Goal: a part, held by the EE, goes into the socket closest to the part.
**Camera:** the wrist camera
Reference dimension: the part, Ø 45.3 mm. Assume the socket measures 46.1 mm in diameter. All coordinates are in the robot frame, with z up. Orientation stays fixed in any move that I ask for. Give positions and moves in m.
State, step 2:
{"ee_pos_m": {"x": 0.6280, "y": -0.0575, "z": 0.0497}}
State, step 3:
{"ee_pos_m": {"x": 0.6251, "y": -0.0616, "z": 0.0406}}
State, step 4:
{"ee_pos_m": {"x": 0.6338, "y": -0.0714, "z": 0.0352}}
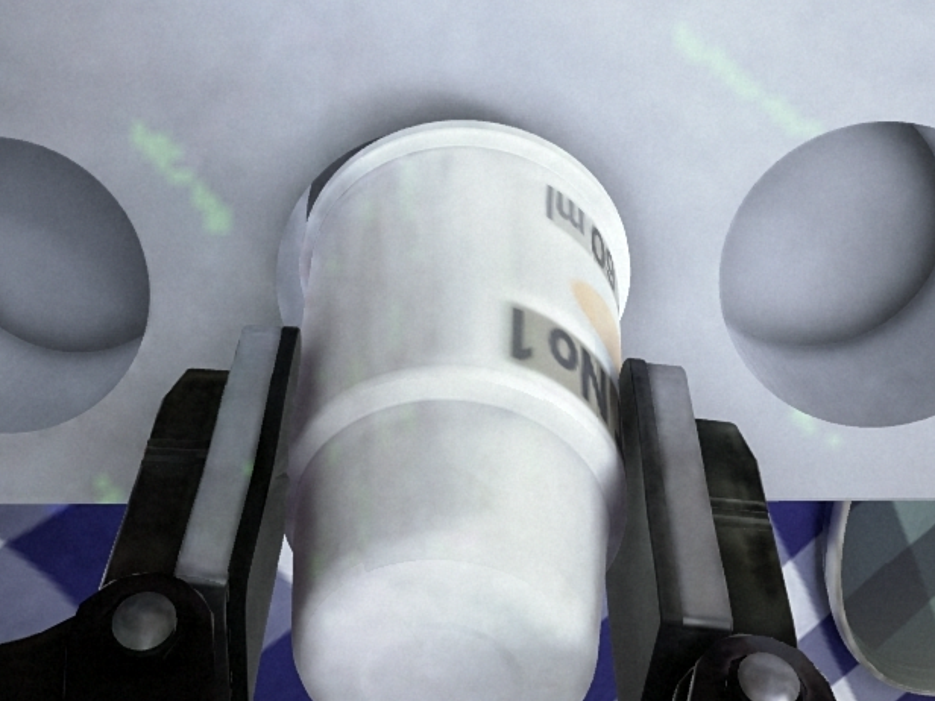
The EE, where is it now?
{"x": 0.6338, "y": -0.0714, "z": 0.0352}
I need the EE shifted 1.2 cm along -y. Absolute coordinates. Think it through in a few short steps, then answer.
Now at {"x": 0.6338, "y": -0.0714, "z": 0.0352}
Move by {"x": 0.0000, "y": -0.0120, "z": 0.0000}
x: 0.6338 + 0.0000 = 0.6338
y: -0.0714 - 0.0120 = -0.0834
z: 0.0352 + 0.0000 = 0.0352
Answer: {"x": 0.6338, "y": -0.0834, "z": 0.0352}
